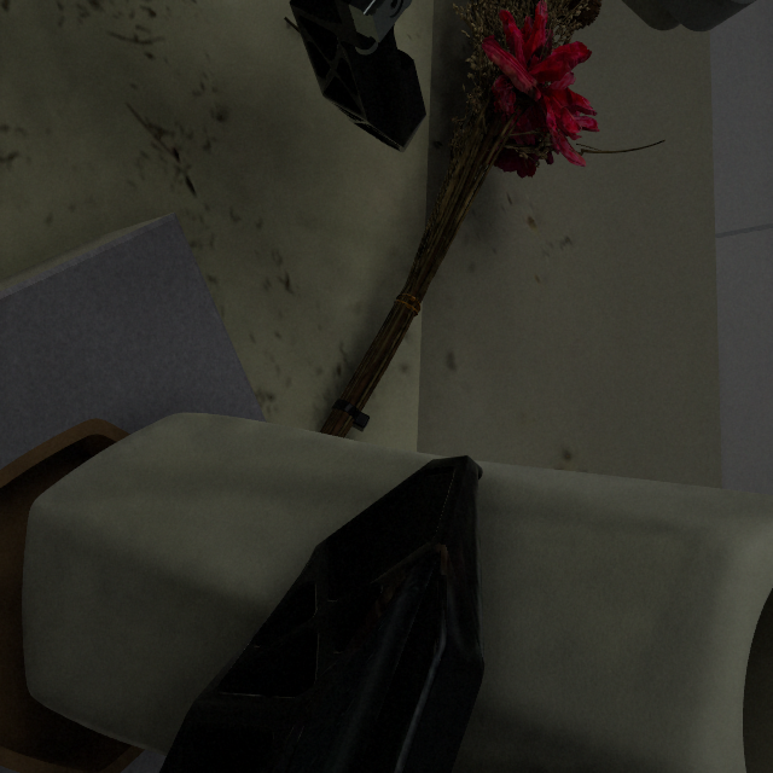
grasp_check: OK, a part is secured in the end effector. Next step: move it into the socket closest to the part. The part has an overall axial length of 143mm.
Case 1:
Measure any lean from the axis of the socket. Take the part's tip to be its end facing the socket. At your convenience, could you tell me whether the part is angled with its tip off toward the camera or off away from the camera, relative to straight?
Away

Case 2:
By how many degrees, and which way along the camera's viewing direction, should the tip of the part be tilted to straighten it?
10° toward the camera

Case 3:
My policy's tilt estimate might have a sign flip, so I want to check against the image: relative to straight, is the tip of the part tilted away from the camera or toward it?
The tip is tilted away from the camera.

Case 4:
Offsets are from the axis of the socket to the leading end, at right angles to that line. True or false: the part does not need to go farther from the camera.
True

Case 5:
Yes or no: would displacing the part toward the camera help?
Yes

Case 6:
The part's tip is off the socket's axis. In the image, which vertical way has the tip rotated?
Up

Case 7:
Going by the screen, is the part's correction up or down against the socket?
The correction is down on the screen.
